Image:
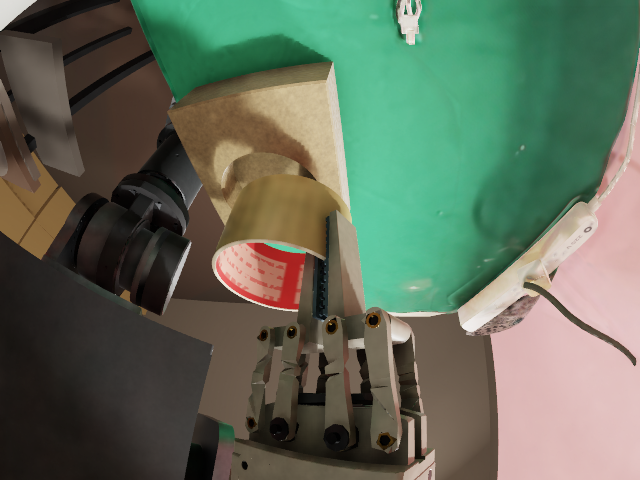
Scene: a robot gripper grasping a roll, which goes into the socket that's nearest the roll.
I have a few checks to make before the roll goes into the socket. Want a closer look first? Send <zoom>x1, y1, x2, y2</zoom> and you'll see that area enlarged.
<zoom>180, 100, 480, 400</zoom>
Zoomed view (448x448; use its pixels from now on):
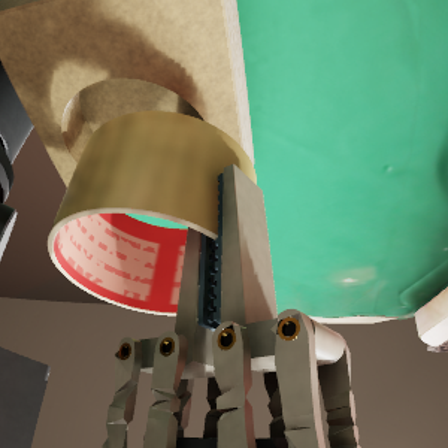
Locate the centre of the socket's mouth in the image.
(135, 144)
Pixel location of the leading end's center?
(167, 179)
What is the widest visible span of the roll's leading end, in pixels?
176 px
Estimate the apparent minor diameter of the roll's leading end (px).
117 px
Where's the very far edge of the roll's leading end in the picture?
(150, 226)
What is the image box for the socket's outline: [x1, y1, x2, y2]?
[61, 78, 213, 195]
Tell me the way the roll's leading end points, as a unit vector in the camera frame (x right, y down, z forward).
[0.11, -0.78, 0.61]
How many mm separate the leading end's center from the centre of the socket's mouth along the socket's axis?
31.5 mm
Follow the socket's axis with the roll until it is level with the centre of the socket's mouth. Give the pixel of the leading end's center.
(178, 134)
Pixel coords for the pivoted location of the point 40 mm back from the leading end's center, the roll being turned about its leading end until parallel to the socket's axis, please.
(149, 252)
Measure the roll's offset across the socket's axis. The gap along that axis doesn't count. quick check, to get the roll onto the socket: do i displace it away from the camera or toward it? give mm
away from the camera, 15.5 mm
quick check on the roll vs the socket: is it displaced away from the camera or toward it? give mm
toward the camera, 15.5 mm
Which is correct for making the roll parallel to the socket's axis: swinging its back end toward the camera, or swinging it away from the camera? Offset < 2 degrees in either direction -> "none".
none
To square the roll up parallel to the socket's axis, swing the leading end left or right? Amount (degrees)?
Right, 1 degree
